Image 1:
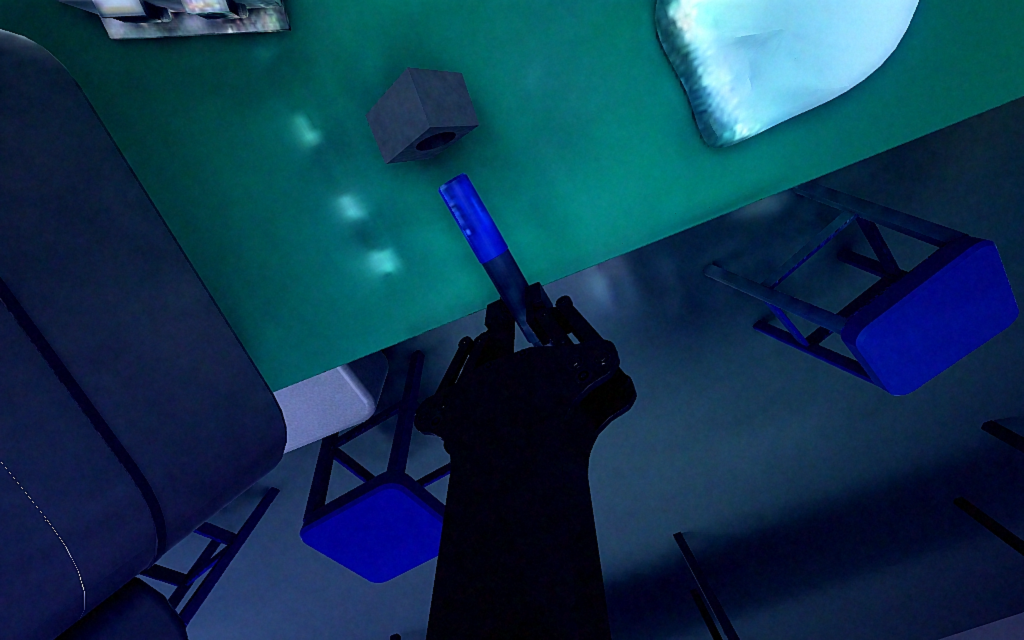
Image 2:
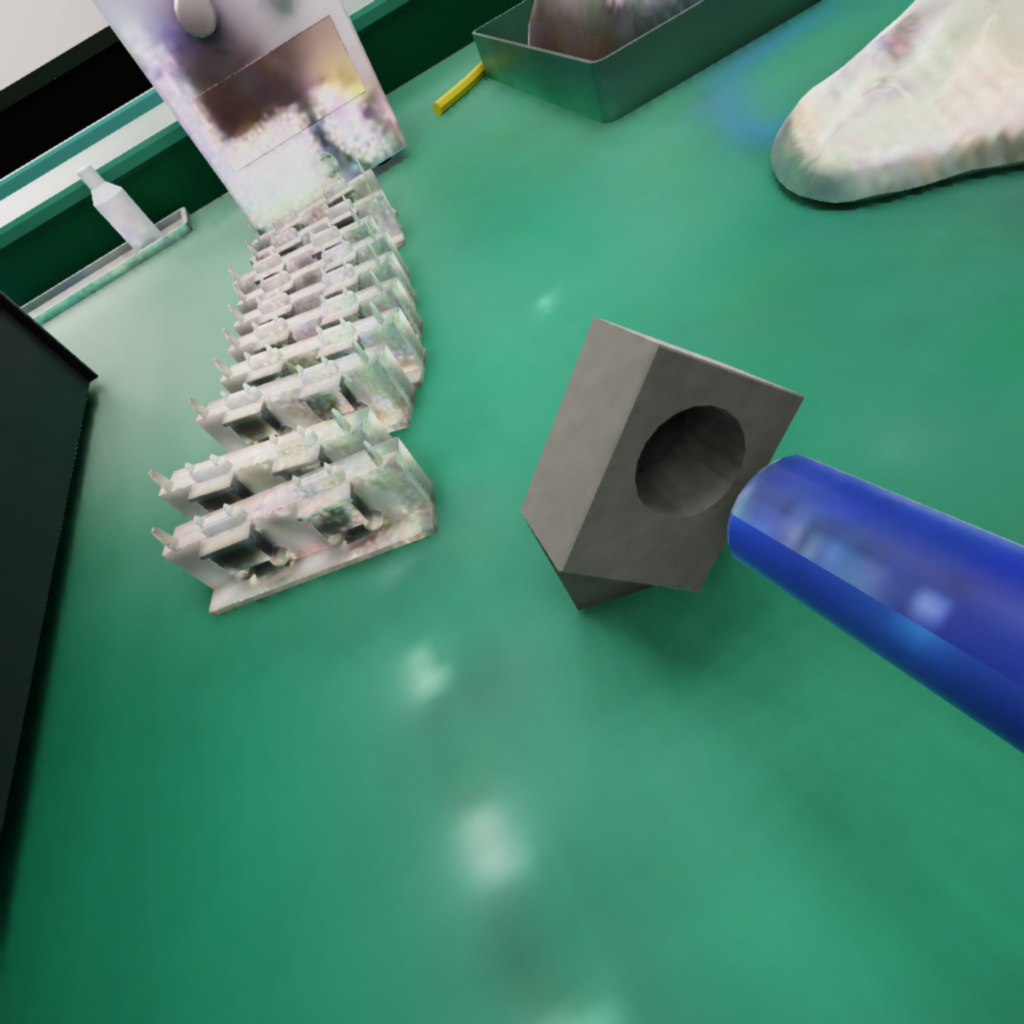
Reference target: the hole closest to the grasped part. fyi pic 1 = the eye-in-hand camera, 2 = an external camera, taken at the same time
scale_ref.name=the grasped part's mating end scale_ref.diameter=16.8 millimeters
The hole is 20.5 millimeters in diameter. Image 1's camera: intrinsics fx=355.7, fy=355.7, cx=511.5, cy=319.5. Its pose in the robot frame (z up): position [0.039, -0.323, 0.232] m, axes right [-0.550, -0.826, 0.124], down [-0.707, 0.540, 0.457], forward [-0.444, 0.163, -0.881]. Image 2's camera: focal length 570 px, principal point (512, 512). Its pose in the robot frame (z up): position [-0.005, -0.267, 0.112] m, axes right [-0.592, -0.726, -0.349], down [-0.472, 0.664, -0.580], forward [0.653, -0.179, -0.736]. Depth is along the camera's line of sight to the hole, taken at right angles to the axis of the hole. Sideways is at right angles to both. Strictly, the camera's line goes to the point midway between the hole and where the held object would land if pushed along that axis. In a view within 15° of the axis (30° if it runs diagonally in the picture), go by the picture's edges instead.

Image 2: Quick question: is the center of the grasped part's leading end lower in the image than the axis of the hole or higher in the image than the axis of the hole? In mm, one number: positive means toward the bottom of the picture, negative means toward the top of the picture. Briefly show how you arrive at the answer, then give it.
Leading end at (766, 507), hole at (691, 464)
Gap along the axis ≈ 19.4 mm
Pushed straight in, it lands at (690, 454)
Its miss has a component of 8.0 px toward the top of the picture
Scale that way ≈ 6.17 px/mm
Offset = 8.0 / 6.17 = 1.3 mm
Final answer: -1.3
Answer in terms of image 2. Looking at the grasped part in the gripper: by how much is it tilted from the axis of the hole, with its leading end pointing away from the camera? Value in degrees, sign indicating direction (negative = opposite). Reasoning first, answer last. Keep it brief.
Leading end at (766, 507)
20 mm back along its center line: (912, 586)
If it were straight, that would be at (888, 591)
The difference has a component of 18.7 px further from the camera
At about 5.16 px/mm, that's 18.7 / 5.16 = 3.6 mm
Its back end leans asin(3.6 / 20) = 10° that way, so its leading end points nearer to the camera
Final answer: -10
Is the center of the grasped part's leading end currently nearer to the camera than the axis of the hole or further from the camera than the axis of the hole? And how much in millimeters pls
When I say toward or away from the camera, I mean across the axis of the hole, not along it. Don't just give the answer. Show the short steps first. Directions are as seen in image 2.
Image 2: leading end at (766, 507), hole at (691, 464)
Image 1: leading end at (451, 180), hole at (435, 141)
Let g be the gap along the axis, d the offset away from image 2's camera, and s the offset downward in image 2
s ≈ -1.3 mm
In image 2 it looks 11.6 mm out along the axis: 0.66 g + 0.75 d + 0.01 s = 11.6
In image 1 it looks 18.2 mm out along the axis: 0.96 g + 0.22 d + 0.14 s = 18.2
Solving: g = 19.5 mm, d = -1.7 mm
Final answer: nearer, 1.7 mm
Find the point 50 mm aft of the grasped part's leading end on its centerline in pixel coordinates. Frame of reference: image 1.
(501, 267)
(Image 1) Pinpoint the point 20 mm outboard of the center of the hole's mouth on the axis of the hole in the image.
(451, 182)
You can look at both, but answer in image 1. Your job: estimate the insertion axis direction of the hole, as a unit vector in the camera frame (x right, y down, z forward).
[-0.34, -0.91, -0.23]
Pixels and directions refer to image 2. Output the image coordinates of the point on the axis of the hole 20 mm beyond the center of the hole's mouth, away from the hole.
(769, 521)
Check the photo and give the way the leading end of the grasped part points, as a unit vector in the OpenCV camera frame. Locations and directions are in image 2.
[-0.47, -0.44, 0.76]
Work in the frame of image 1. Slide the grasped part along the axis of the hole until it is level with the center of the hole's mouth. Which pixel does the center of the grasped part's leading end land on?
(436, 140)
